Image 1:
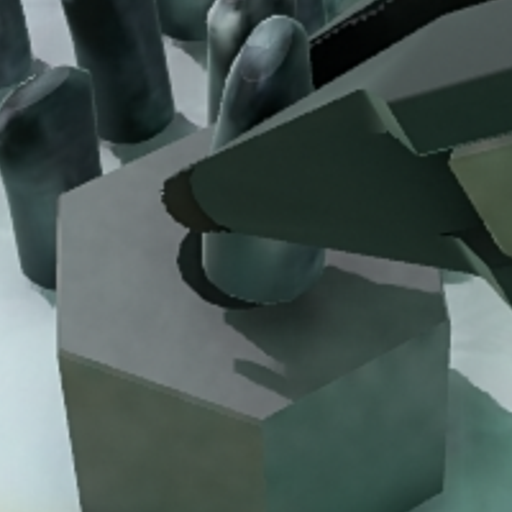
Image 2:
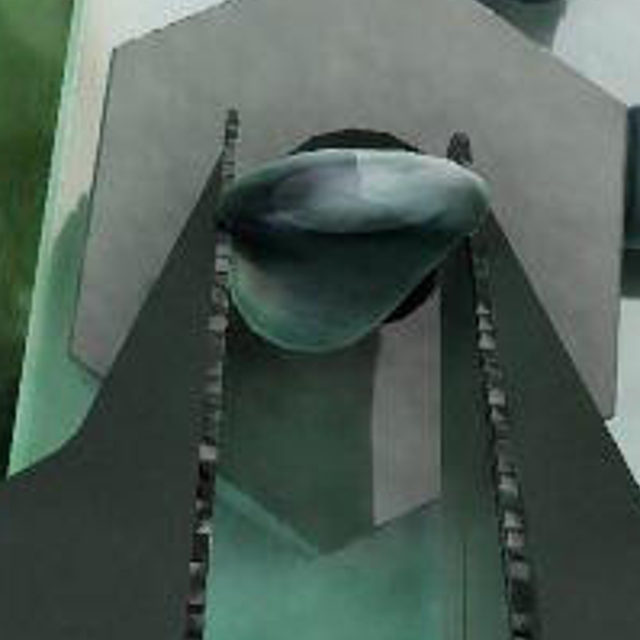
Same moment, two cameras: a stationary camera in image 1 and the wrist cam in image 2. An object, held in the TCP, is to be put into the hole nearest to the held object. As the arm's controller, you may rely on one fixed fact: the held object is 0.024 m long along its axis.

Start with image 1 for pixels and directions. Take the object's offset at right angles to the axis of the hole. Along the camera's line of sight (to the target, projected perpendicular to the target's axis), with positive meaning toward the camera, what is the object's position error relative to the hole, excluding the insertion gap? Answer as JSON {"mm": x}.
{"mm": 4.0}
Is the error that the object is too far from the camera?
No
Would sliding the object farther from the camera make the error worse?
No
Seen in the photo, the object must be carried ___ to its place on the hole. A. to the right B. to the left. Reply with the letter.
B
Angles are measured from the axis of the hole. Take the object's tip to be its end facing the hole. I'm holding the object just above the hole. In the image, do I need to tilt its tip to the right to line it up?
Yes
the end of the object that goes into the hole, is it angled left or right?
left
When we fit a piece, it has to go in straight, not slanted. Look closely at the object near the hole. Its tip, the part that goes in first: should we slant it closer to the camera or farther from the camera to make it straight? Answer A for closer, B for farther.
B
